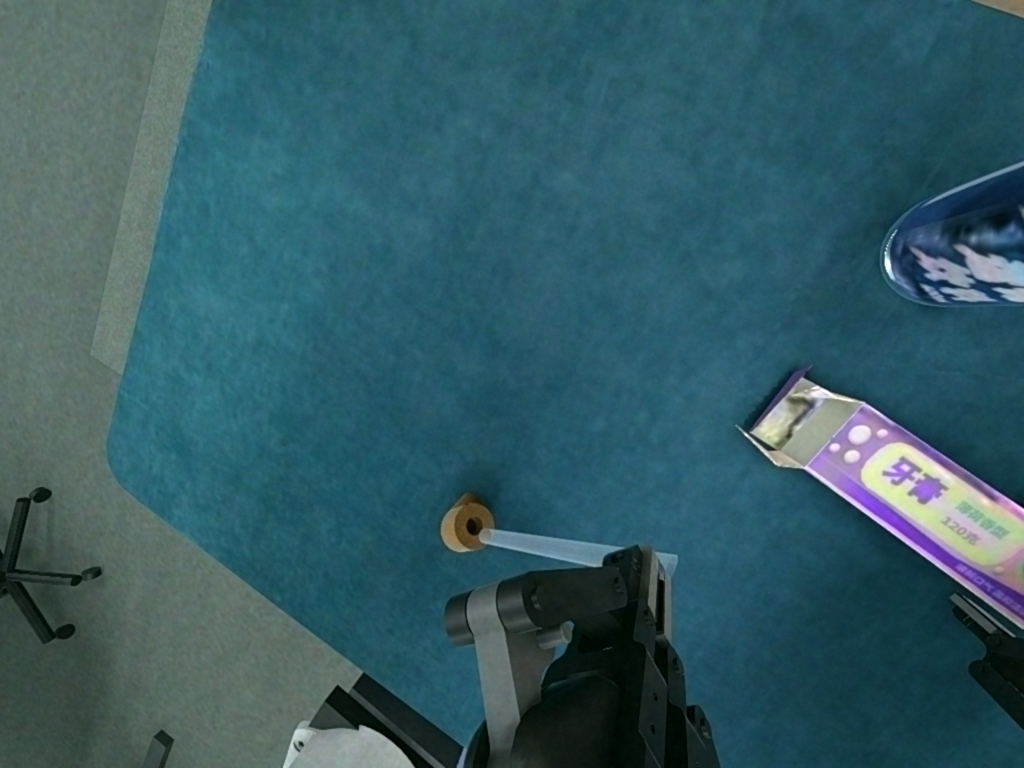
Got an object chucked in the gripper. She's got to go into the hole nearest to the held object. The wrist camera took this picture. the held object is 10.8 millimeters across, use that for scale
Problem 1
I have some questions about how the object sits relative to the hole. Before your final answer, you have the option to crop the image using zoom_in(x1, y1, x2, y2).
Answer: zoom_in(420, 500, 520, 600)
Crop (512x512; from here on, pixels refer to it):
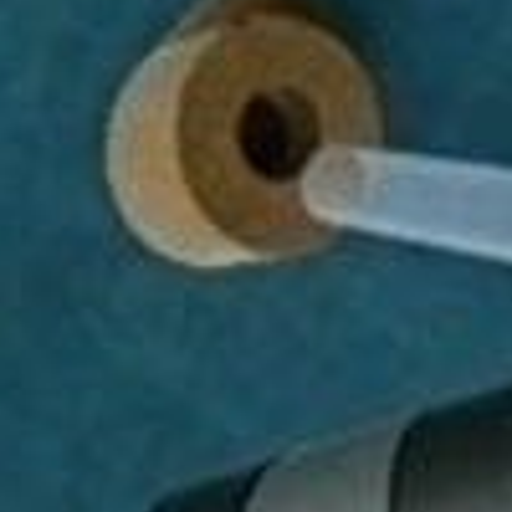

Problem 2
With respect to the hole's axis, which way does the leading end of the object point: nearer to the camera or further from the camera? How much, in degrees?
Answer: Further, 3.3 degrees

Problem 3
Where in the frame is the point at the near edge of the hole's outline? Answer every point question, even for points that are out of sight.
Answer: (237, 141)

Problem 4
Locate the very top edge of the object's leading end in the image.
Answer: (330, 145)

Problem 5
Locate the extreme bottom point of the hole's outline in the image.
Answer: (287, 181)

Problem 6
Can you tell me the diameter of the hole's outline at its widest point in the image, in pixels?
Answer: 99 px

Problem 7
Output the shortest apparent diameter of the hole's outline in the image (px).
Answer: 85 px

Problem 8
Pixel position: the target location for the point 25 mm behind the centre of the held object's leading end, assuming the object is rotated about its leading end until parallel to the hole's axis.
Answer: (414, 168)

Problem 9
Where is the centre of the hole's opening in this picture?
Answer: (280, 132)

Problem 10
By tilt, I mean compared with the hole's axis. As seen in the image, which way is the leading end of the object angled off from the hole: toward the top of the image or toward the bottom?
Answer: top

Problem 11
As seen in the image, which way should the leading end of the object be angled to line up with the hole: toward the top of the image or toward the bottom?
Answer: bottom

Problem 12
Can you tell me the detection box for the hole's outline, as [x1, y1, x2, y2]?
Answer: [236, 83, 322, 182]

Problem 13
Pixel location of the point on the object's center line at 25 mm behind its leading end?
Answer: (409, 196)

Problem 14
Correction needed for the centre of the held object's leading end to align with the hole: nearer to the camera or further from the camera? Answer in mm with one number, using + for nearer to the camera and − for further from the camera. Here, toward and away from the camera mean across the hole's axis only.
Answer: 2.6

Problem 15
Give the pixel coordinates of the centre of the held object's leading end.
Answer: (334, 183)
